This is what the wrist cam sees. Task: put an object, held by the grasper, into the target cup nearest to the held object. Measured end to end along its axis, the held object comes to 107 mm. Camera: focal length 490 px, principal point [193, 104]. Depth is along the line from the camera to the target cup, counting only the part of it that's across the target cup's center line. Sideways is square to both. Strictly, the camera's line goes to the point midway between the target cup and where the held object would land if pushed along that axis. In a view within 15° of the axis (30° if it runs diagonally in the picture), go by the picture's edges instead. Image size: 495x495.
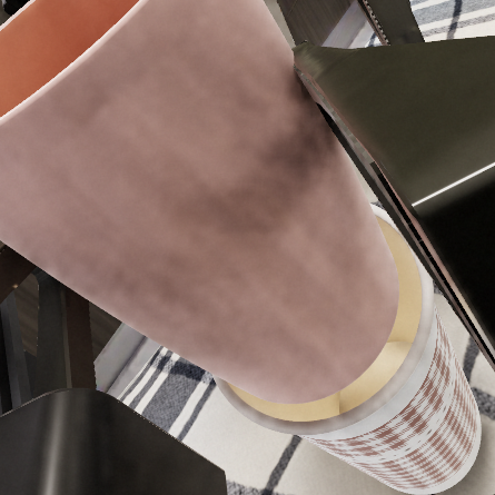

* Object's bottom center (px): [299, 297]
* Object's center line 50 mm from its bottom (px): [207, 195]
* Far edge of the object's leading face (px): [252, 242]
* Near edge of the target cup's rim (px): [383, 385]
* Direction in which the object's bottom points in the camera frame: [0.56, 0.69, 0.47]
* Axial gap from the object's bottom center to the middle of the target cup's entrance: 3.8 mm
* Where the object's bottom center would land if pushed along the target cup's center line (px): [305, 303]
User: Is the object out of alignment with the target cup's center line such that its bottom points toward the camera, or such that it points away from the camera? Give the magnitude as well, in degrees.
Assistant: 0°
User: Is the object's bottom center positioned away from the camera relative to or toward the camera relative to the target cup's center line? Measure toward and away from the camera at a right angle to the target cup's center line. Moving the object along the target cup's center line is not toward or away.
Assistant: Toward
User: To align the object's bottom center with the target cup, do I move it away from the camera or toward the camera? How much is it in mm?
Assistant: Away, 2.9 mm
